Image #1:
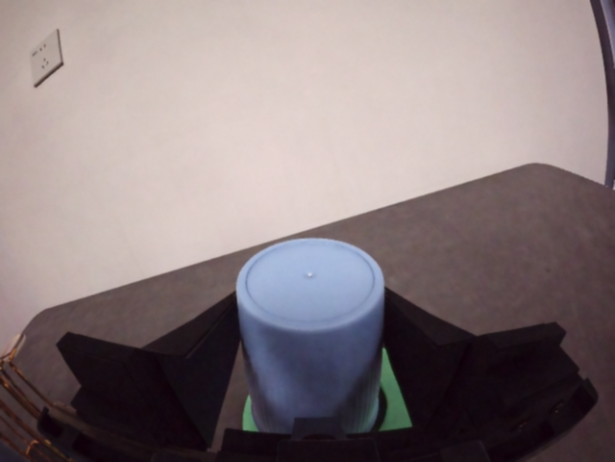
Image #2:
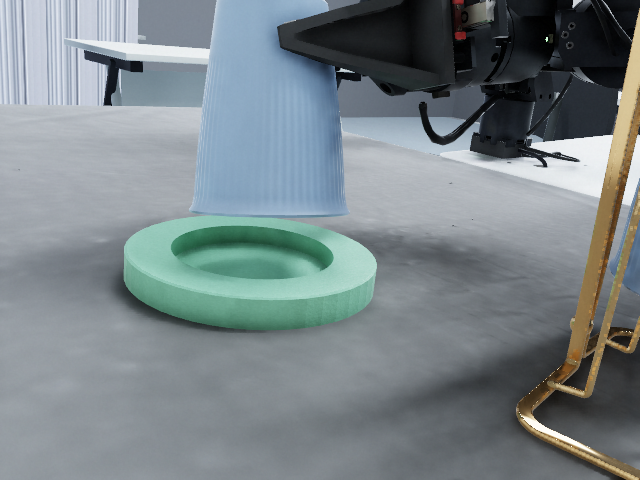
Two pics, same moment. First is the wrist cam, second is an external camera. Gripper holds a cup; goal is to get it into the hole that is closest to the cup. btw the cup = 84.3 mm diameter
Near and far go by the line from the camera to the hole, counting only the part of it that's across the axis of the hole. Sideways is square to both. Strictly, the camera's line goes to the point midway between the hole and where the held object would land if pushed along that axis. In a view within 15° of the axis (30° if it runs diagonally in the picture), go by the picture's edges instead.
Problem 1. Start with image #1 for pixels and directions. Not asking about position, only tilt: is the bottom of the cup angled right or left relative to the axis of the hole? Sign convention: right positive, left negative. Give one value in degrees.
-11
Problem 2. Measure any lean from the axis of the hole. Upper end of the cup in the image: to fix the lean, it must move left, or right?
left
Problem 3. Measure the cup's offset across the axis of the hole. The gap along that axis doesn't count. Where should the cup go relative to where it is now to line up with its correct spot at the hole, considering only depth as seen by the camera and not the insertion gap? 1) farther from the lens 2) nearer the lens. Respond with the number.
1
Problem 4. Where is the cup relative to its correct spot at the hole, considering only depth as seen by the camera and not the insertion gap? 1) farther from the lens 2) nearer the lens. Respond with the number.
2
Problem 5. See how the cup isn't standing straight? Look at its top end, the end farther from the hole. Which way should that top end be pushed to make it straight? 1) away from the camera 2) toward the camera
1
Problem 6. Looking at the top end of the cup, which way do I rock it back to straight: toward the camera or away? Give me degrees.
Away from the camera, 6°
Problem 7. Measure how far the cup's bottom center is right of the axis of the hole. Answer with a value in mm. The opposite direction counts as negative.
-6.2
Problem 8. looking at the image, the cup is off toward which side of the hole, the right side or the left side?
the left side
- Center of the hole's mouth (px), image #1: (326, 405)
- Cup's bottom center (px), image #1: (314, 400)
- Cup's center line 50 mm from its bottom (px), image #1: (313, 360)
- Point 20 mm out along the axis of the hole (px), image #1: (321, 393)
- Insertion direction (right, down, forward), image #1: [0.25, 0.87, 0.42]
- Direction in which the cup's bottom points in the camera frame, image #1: [0.04, 0.89, 0.46]
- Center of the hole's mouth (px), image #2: (253, 249)
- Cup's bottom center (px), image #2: (270, 213)
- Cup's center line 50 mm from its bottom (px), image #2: (270, 117)
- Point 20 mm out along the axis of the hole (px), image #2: (256, 213)
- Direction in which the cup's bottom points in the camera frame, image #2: [-0.01, 0.99, 0.10]
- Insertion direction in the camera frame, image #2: [-0.10, 0.95, 0.30]
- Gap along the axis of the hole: 21.2 mm
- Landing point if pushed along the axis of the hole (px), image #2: (267, 251)
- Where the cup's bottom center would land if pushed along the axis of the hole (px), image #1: (321, 413)
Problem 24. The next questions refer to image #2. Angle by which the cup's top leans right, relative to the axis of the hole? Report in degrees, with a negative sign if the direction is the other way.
-4
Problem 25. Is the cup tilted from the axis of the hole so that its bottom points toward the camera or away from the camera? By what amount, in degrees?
Toward, 12 degrees
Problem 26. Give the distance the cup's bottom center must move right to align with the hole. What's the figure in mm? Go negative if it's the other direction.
-7.4
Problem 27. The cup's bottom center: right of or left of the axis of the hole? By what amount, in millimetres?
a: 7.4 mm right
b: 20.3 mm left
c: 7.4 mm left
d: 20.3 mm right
a
